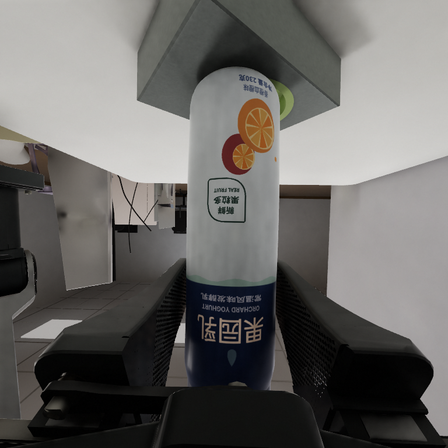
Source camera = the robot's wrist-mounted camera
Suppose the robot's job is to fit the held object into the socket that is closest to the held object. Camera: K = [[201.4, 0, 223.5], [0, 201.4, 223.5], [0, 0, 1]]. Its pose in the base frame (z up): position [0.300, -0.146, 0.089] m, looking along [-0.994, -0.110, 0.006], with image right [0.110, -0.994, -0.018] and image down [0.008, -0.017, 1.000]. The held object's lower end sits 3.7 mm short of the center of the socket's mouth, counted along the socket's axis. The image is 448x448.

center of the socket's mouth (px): (245, 109)
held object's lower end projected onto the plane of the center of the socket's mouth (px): (234, 89)
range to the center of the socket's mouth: 15.8 cm
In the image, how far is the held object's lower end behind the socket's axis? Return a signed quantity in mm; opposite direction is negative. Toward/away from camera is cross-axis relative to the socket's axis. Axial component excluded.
-20.6
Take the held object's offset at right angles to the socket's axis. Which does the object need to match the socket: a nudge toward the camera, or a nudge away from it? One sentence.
It needs a nudge away from the camera.
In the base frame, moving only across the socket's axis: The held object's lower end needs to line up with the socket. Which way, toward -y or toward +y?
-y
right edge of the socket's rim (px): (284, 108)
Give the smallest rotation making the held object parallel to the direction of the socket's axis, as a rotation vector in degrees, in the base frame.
[1, -4, 0]
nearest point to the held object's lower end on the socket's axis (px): (245, 114)
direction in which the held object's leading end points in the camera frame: [0.02, -1.00, 0.07]
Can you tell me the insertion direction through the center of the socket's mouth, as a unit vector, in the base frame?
[0.00, 0.00, -1.00]
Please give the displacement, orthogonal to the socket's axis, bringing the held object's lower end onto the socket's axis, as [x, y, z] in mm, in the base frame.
[-19.0, -10.4, 0.0]
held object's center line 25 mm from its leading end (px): (233, 137)
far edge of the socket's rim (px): (244, 127)
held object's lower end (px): (234, 95)
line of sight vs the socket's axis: 61°
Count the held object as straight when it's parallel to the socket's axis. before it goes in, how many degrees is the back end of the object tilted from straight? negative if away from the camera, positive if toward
+5°
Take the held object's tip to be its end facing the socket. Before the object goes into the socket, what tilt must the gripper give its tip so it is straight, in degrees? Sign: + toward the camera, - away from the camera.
+5°
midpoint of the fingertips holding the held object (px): (230, 271)
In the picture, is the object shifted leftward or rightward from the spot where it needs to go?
It's shifted leftward.
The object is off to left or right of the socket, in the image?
Left
